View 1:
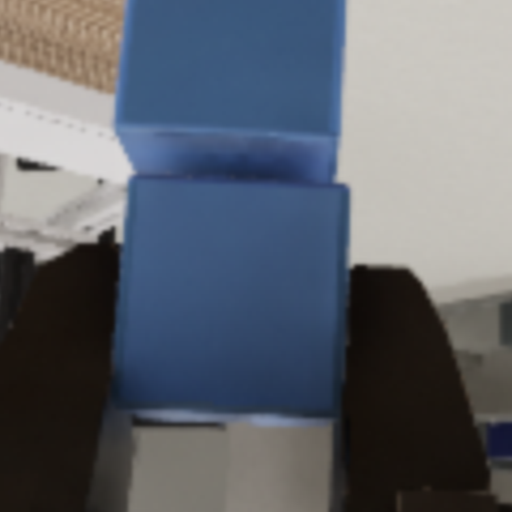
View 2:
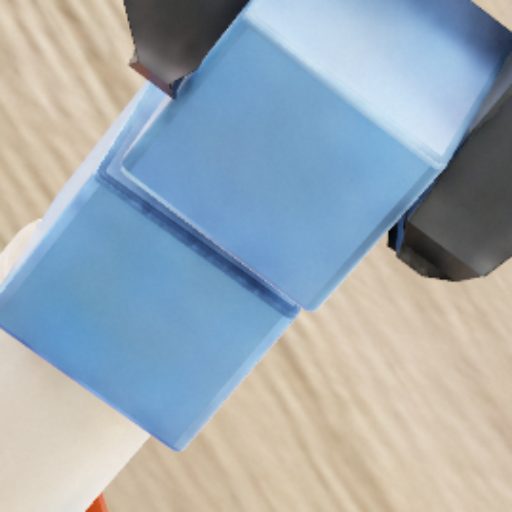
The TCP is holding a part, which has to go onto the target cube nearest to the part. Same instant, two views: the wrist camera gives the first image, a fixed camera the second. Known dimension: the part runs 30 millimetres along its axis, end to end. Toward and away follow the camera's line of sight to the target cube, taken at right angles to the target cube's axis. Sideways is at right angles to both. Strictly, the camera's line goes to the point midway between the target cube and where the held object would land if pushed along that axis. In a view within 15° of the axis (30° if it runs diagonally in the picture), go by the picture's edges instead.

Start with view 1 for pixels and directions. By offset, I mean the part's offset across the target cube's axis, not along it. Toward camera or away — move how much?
2.4 mm toward the camera.
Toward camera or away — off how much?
2.4 mm away from the camera.
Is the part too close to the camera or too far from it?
Too far
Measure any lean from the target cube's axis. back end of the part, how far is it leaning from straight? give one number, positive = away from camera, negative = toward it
+2°
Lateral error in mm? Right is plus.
1.8 mm
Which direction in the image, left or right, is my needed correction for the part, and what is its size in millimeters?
Left, 1.8 mm
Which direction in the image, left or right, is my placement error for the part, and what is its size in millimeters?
Right, 1.8 mm
